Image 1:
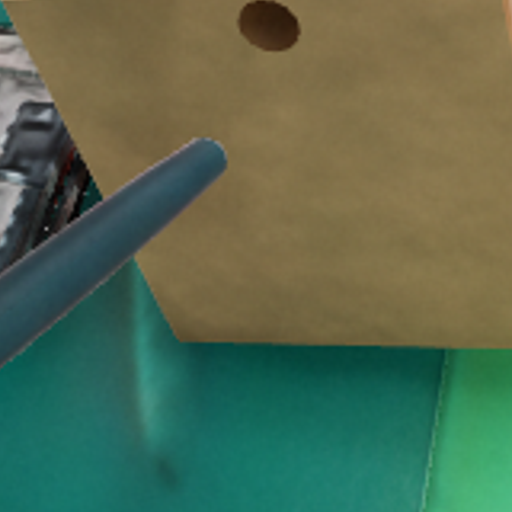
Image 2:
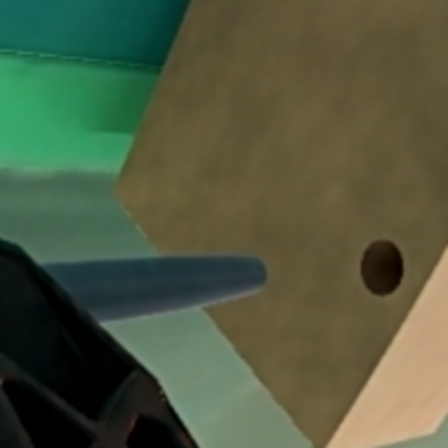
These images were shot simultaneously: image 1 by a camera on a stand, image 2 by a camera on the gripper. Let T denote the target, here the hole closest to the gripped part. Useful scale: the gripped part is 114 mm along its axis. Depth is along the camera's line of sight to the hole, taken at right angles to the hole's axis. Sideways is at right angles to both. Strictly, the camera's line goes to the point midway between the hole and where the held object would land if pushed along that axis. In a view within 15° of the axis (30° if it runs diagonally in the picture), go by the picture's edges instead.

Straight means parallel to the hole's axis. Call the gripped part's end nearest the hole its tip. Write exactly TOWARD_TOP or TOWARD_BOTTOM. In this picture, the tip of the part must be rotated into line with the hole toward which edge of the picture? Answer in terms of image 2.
TOWARD_BOTTOM

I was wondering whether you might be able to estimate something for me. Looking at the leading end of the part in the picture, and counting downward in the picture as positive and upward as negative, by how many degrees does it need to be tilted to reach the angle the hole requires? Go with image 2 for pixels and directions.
+3°

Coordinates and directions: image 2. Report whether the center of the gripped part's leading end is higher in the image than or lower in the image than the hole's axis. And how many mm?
0.0 mm

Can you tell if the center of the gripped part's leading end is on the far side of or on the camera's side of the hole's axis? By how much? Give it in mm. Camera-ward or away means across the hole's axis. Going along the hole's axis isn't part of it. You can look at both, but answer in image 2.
Far side, 0.2 mm

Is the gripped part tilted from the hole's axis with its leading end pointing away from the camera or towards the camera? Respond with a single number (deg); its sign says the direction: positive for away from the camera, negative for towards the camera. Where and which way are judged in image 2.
+20

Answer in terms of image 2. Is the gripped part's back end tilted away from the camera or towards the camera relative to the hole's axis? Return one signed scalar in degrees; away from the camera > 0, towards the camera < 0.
-20
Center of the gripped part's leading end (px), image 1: (212,153)
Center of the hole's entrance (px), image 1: (268,26)
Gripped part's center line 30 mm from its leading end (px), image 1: (43,287)
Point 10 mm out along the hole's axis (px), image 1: (247,73)
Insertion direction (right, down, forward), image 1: [0.24, -0.65, 0.72]
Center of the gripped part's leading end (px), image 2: (253,273)
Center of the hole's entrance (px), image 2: (381,267)
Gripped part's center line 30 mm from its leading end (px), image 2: (117,290)
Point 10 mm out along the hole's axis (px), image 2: (334,270)
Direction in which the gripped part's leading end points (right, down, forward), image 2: [0.60, 0.17, 0.78]
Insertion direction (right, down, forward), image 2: [0.84, 0.15, 0.53]
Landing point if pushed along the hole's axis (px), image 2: (380,268)
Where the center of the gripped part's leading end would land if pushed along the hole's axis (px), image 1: (270,27)

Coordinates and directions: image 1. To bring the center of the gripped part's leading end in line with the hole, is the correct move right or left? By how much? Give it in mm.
Left, 0.2 mm
